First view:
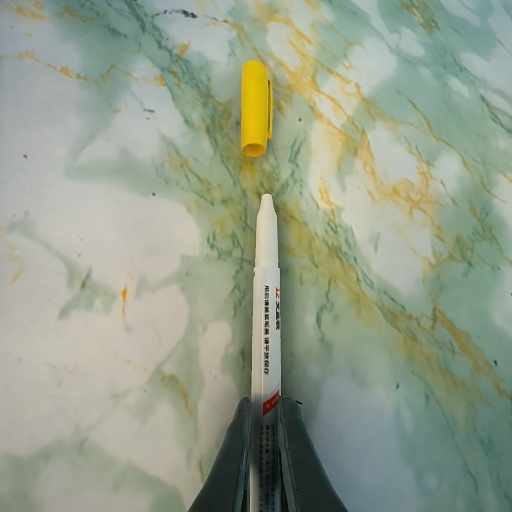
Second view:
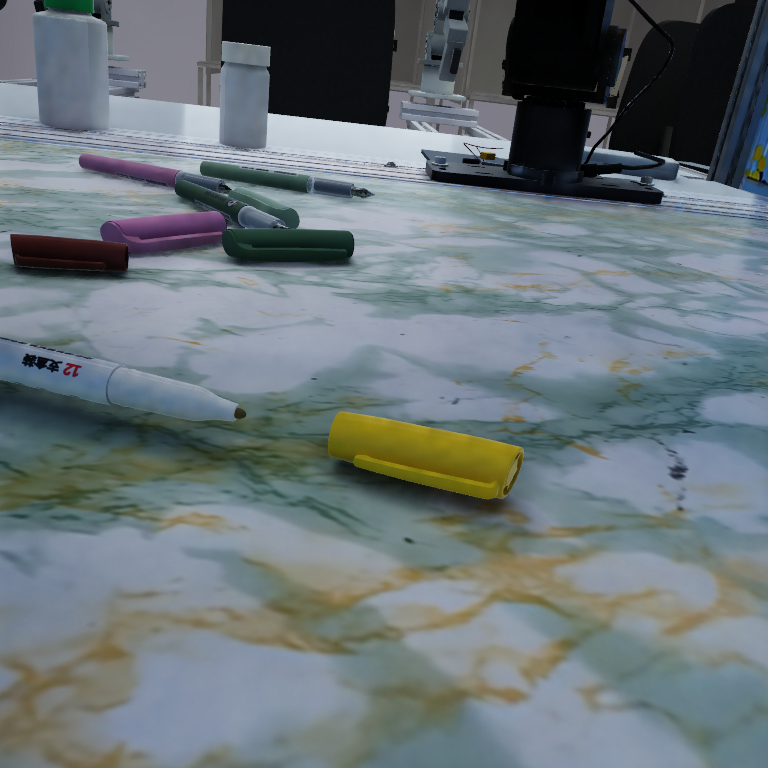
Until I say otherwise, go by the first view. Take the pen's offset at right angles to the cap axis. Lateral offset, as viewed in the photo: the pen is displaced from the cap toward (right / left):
Right
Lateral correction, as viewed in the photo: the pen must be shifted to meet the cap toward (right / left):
Left
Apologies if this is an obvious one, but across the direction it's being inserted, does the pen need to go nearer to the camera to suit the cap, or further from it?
further
